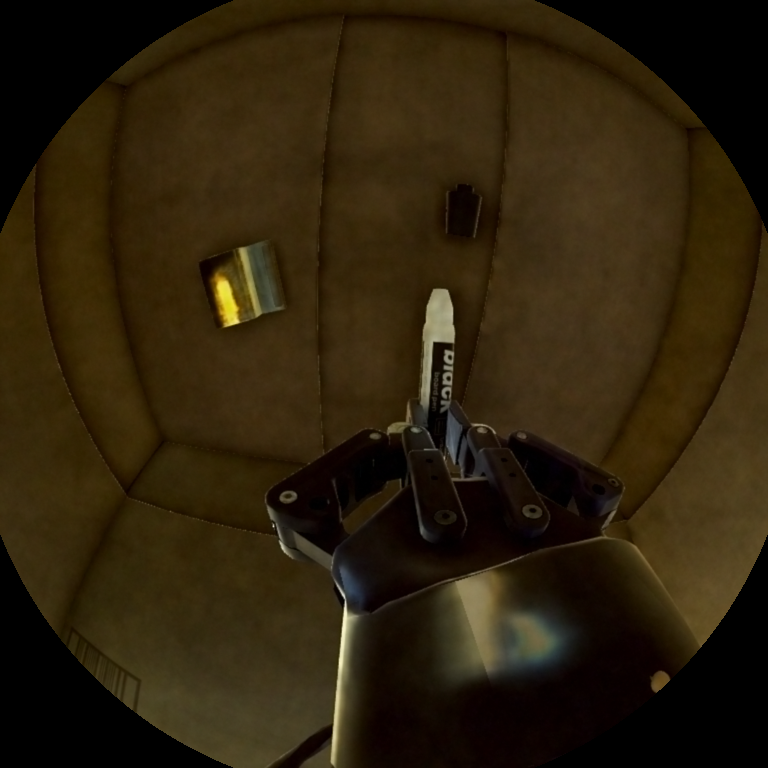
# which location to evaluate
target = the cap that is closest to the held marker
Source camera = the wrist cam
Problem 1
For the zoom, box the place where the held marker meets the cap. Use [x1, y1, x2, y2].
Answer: [350, 210, 570, 430]
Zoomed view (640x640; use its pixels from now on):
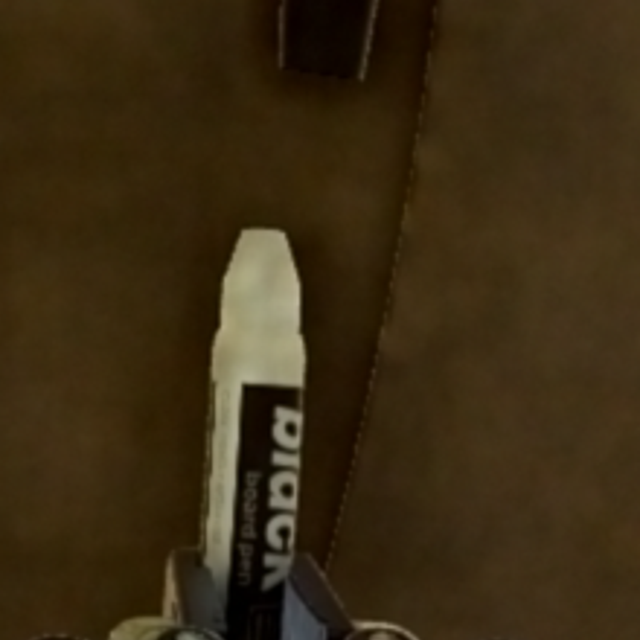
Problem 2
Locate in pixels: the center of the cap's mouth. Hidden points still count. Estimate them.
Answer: [321, 72]
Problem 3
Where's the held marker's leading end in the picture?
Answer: [263, 233]
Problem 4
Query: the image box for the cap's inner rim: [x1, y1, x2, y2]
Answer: [280, 66, 360, 78]
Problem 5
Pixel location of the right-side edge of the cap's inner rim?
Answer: [360, 78]
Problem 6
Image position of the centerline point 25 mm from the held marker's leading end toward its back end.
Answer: [258, 365]
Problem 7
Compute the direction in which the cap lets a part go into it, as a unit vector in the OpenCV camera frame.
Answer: [0.06, -0.86, -0.50]
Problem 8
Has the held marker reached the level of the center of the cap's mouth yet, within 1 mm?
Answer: No
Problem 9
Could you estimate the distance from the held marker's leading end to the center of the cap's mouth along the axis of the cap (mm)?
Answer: 32
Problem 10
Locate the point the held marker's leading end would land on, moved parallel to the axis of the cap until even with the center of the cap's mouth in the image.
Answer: [282, 66]
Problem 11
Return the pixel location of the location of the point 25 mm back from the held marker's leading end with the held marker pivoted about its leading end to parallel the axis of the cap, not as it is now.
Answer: [247, 357]
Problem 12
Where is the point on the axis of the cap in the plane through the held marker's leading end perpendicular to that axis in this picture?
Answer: [300, 237]
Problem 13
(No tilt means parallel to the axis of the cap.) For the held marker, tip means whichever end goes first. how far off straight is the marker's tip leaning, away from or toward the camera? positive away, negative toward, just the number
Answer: +21°
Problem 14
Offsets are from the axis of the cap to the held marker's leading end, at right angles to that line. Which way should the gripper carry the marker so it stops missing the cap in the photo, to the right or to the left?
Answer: It should carry it to the right.
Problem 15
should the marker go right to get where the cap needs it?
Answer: yes
